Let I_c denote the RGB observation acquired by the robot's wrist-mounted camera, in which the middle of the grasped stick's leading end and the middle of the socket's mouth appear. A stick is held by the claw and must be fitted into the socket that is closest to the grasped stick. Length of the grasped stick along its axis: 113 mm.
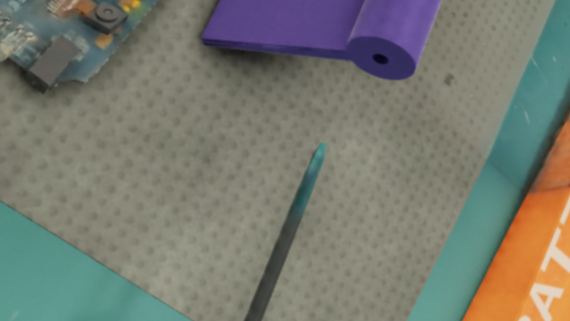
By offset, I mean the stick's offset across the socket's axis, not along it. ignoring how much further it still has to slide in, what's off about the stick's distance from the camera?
it's too far
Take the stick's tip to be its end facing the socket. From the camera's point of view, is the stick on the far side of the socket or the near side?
The far side
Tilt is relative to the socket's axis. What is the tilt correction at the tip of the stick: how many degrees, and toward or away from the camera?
6° toward the camera
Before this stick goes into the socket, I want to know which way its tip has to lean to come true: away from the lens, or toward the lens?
Toward the lens
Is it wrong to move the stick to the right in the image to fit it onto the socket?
No
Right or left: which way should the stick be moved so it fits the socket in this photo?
right
